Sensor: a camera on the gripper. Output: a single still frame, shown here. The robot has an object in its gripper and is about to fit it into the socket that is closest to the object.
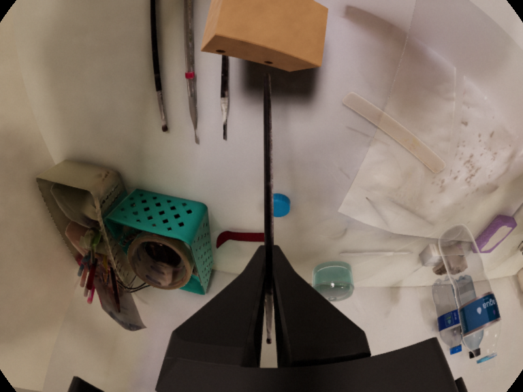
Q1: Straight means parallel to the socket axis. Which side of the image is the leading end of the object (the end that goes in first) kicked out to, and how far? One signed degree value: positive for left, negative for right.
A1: 8.6°
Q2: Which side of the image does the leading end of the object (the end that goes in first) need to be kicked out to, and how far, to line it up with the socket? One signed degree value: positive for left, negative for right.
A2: -8.6°
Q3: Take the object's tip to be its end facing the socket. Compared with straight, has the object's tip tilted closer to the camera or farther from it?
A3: Farther from the camera.
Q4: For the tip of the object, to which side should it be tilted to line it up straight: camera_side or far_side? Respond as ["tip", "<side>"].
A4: ["tip", "camera_side"]
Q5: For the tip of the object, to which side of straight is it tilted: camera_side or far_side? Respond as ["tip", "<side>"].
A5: ["tip", "far_side"]
